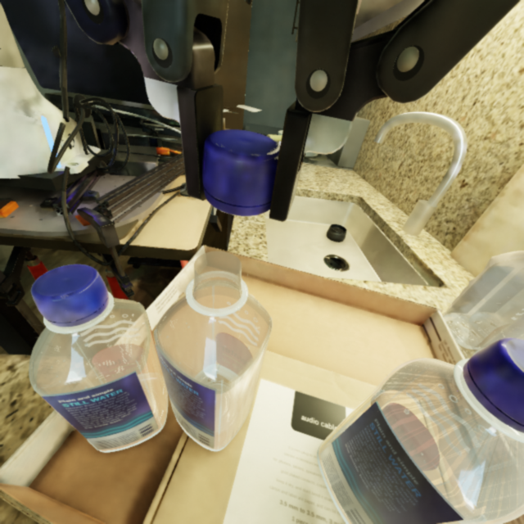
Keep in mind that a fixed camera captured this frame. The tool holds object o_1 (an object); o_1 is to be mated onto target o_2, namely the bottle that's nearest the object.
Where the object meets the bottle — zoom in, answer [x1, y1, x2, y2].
[120, 90, 380, 350]
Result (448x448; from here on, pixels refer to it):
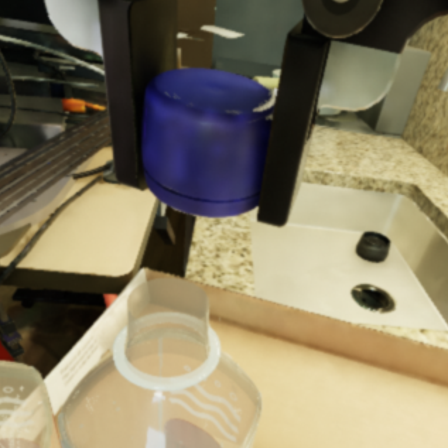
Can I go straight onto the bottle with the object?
Not yet. Tilt the object's back end 9° away from the camera, pivoting on its leading end. Move the object 8 mm left and 4 mm towards the camera. Then guide it straight on.
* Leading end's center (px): [207, 183]
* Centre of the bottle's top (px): [169, 301]
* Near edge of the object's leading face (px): [207, 219]
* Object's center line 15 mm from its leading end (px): [213, 122]
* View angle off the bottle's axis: 51°
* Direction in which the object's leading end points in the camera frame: [-0.15, 0.68, 0.71]
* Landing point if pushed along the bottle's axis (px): [198, 293]
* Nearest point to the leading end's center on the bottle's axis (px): [171, 187]
